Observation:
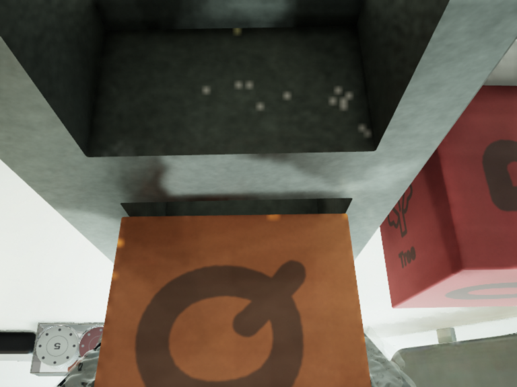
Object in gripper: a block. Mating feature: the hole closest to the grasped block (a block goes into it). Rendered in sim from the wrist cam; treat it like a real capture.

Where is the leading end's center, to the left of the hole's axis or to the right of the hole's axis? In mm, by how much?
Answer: 0.3 mm left
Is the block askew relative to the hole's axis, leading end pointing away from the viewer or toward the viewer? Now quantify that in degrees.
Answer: 8° away
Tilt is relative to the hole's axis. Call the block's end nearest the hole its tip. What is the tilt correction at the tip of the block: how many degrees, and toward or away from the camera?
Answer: 8° toward the camera
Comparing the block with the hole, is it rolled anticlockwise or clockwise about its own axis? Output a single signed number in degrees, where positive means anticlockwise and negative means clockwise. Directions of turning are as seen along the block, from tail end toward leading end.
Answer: 1
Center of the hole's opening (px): x=240, y=236
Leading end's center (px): x=239, y=258
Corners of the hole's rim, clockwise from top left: x=119, y=202, x=353, y=197, x=322, y=260, x=162, y=263
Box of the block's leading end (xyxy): [120, 210, 347, 292]
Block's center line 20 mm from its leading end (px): x=239, y=334
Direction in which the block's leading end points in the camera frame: [-0.02, -0.85, 0.53]
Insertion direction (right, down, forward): [-0.03, -0.91, 0.41]
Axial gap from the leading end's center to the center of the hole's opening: 6.2 mm
